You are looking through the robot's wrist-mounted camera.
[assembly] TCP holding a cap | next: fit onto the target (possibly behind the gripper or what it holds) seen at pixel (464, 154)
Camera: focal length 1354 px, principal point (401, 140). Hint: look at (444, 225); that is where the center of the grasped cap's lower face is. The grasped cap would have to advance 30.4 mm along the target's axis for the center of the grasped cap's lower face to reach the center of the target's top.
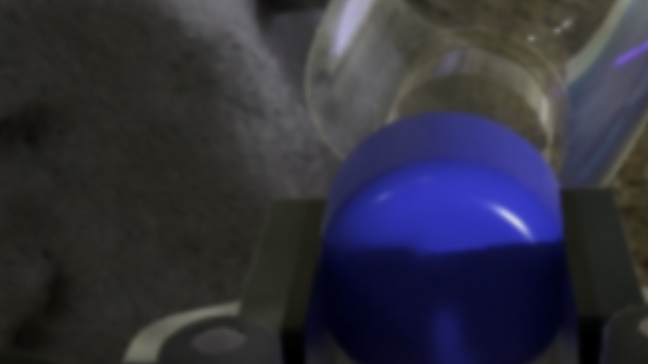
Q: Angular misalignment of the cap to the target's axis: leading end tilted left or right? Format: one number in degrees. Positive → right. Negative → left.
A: -5
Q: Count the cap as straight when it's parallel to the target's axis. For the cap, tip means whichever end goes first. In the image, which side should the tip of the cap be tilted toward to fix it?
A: Right
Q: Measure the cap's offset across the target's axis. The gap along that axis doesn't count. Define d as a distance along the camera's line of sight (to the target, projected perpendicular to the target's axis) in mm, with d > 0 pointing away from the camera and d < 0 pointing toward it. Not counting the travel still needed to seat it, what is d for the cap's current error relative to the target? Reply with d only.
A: -1.7
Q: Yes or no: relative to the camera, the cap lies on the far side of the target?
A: No
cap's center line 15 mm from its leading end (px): (443, 275)
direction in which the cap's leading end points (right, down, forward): [0.04, -0.34, 0.94]
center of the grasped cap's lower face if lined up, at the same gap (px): (445, 237)
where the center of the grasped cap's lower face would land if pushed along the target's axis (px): (463, 144)
